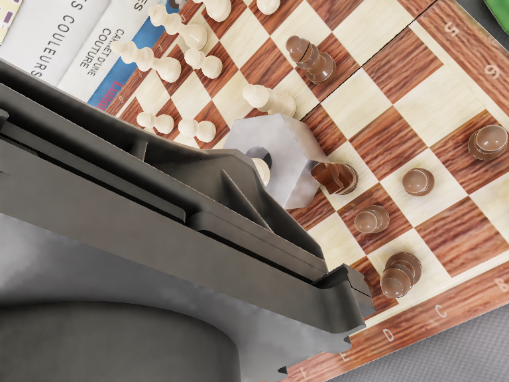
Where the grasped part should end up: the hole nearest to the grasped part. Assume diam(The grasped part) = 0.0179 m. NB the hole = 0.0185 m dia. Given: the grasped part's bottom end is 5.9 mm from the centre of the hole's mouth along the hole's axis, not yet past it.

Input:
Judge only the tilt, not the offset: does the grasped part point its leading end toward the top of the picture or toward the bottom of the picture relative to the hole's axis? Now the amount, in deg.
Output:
Up, 4°

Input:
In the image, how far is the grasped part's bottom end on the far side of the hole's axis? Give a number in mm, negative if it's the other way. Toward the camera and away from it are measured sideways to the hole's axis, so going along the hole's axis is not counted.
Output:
-3.4

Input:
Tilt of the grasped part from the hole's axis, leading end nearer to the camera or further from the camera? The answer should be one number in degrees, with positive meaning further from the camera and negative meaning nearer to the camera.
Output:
2
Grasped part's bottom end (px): (255, 174)
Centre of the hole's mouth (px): (257, 162)
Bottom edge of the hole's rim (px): (255, 179)
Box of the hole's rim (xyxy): [243, 146, 271, 179]
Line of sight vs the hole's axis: 31°
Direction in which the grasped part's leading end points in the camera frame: [0.48, -0.08, 0.87]
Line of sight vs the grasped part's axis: 29°
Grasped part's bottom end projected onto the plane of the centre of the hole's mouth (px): (261, 175)
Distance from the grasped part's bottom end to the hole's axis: 7.3 mm
